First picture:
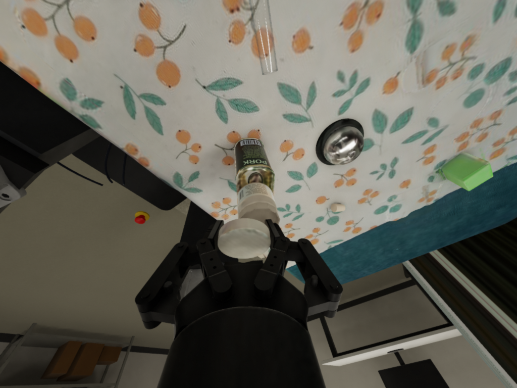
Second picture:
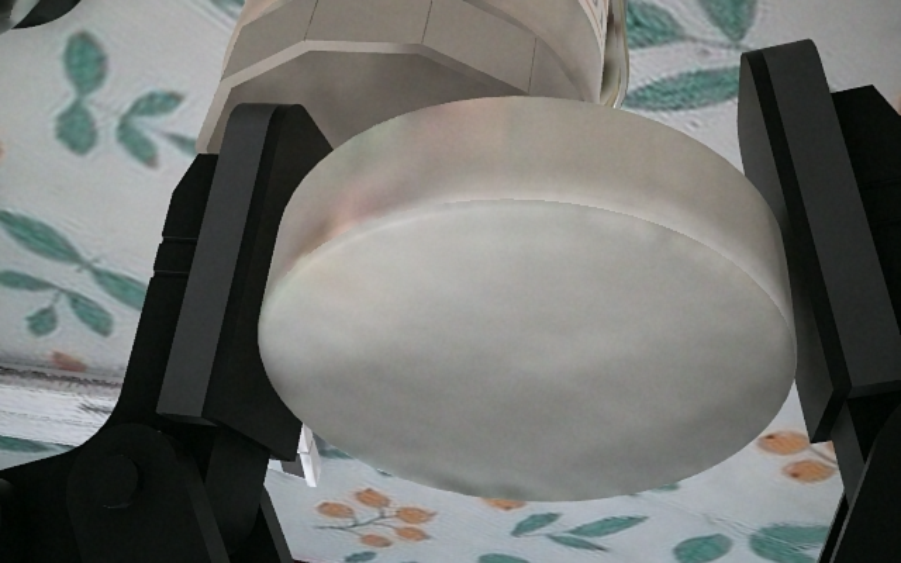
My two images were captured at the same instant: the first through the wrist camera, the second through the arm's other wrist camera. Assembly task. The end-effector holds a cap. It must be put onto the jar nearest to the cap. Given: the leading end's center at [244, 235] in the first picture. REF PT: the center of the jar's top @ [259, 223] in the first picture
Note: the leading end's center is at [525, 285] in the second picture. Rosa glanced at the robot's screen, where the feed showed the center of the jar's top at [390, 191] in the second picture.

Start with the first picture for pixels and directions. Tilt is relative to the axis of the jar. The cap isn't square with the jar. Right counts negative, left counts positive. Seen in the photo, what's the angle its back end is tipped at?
4°

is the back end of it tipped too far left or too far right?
left

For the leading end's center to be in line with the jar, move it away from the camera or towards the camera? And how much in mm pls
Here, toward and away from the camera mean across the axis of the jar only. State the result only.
Away, 1.2 mm

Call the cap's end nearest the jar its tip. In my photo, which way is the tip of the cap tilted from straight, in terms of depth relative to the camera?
Toward the camera

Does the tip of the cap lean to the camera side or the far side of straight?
It leans to the camera side, by 2°.
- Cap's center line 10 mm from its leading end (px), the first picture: [244, 242]
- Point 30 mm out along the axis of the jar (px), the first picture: [263, 245]
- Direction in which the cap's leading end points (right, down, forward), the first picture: [-0.06, -0.65, 0.76]
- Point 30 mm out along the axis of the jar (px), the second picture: [341, 404]
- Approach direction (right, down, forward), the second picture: [0.14, -0.80, 0.58]
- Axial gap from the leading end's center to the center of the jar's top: 14.9 mm
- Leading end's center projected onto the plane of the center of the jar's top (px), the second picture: [538, 183]
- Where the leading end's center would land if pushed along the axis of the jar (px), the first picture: [243, 224]
